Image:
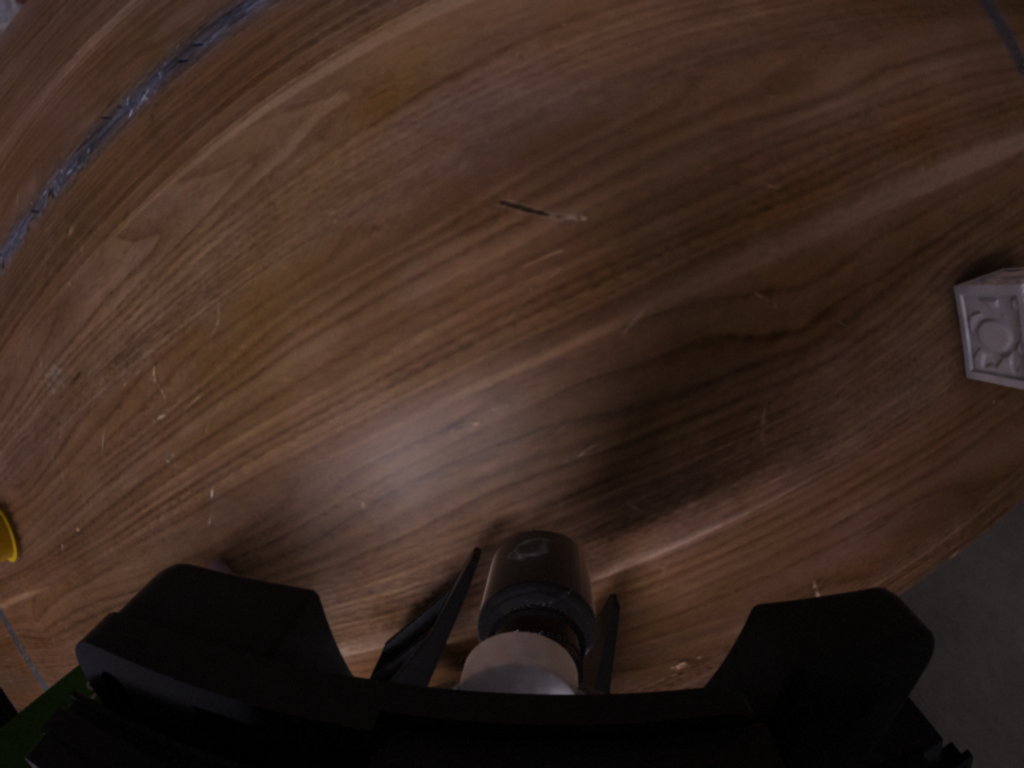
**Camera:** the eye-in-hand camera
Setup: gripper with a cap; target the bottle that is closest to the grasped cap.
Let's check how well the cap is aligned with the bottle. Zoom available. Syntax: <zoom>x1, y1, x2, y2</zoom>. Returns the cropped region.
<zoom>420, 560, 620, 760</zoom>
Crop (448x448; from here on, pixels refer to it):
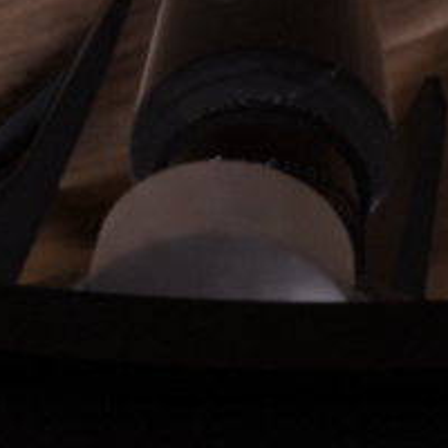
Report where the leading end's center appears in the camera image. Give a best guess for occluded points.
(224, 264)
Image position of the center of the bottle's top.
(254, 268)
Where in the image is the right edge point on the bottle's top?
(365, 273)
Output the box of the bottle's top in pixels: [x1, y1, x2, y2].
[144, 186, 365, 341]
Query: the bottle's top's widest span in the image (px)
221 px
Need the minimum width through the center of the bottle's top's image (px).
155 px
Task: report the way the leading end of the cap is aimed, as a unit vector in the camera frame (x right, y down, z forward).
[0.07, -0.03, 1.00]
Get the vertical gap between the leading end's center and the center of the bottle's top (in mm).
4.0 mm
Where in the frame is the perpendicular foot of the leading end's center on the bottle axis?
(253, 285)
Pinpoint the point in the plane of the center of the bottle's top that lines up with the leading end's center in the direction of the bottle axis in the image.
(225, 247)
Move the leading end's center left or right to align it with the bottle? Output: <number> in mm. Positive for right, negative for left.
4.5
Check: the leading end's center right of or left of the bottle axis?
left
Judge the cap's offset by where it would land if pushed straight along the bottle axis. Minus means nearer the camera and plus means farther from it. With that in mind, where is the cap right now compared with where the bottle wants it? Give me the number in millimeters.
-4.1 mm
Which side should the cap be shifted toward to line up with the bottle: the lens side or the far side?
the far side
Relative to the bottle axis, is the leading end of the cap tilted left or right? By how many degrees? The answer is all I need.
0°
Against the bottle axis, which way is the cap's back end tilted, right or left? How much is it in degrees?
0°
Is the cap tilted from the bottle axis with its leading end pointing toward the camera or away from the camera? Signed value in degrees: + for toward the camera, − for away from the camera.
-6
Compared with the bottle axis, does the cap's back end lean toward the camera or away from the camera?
toward
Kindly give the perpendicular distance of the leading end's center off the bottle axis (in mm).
6.1 mm
